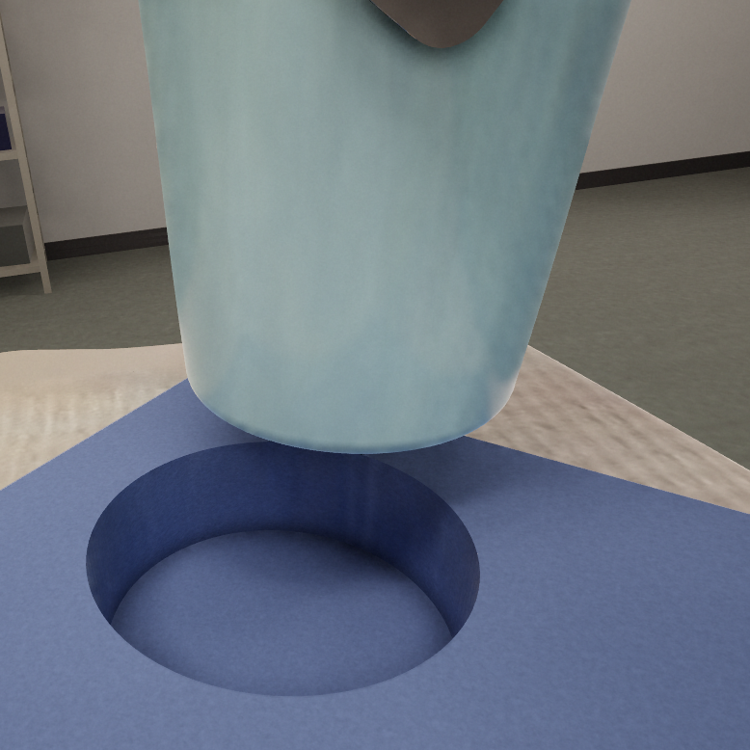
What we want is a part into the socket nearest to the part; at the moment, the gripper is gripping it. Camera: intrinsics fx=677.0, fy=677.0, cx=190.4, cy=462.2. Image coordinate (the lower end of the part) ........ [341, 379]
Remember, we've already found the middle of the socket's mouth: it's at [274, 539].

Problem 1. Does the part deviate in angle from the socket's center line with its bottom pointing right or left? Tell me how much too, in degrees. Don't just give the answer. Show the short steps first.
Bottom at [341, 379]
50 mm back along its center line: [360, 119]
If it were straight, that would be at [354, 119]
The difference has a component of 5.5 px right
At about 5.94 px/mm, that's 5.5 / 5.94 = 0.9 mm
Its rear end leans asin(0.9 / 50) = 1° that way, so its bottom points left
Final answer: 1 deg left

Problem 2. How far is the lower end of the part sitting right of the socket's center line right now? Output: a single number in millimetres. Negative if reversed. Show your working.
Bottom at [341, 379], socket at [274, 539]
Gap along the axis ≈ 19.8 mm
Pushed straight in, it lands at [337, 457]
Its miss has a component of 60.0 px right
Scale that way ≈ 4.77 px/mm
Offset = 60.0 / 4.77 = 12.6 mm
Final answer: 12.6

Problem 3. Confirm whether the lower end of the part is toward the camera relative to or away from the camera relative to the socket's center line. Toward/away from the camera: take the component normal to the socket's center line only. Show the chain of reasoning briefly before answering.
Bottom at [341, 379], socket at [274, 539]
Gap along the axis ≈ 19.8 mm
Pushed straight in, it lands at [337, 457]
Its miss has a component of 83.0 px away from the camera
Scale that way ≈ 2.76 px/mm
Offset = 83.0 / 2.76 = 30.1 mm
Final answer: away
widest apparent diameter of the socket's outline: 394 px
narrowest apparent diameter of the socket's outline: 253 px
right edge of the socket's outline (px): [477, 548]
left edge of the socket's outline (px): [90, 531]
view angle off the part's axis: 63 deg
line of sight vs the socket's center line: 50 deg
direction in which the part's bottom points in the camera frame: [0.06, 0.83, 0.55]
